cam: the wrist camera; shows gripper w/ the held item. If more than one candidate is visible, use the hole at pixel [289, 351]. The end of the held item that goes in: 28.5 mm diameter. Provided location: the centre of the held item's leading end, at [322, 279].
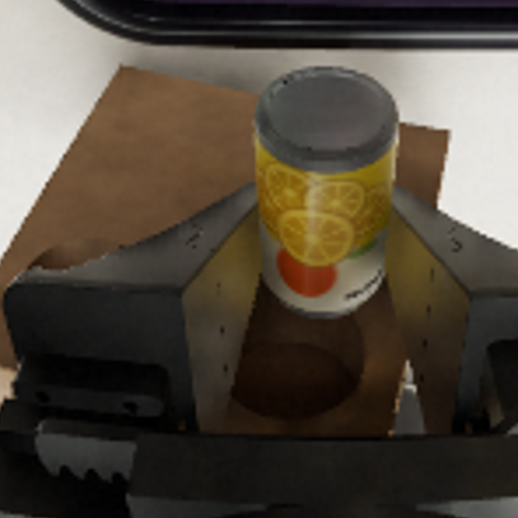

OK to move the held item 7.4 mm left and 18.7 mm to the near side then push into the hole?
No. Tilt the held item's back end 5° to the near side, pivoting on its leading end. Then make that move, and slide it straight in.
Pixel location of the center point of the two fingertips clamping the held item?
[328, 197]
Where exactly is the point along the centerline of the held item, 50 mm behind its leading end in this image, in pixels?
[326, 120]
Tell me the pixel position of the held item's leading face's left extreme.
[270, 278]
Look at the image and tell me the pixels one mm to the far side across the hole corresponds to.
3.9
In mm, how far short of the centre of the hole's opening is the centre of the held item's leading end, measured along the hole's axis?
1.6 mm
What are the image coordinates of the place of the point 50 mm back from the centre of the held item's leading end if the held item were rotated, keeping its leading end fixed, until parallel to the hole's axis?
[327, 136]
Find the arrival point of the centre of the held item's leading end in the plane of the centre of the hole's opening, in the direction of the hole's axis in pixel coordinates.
[322, 283]
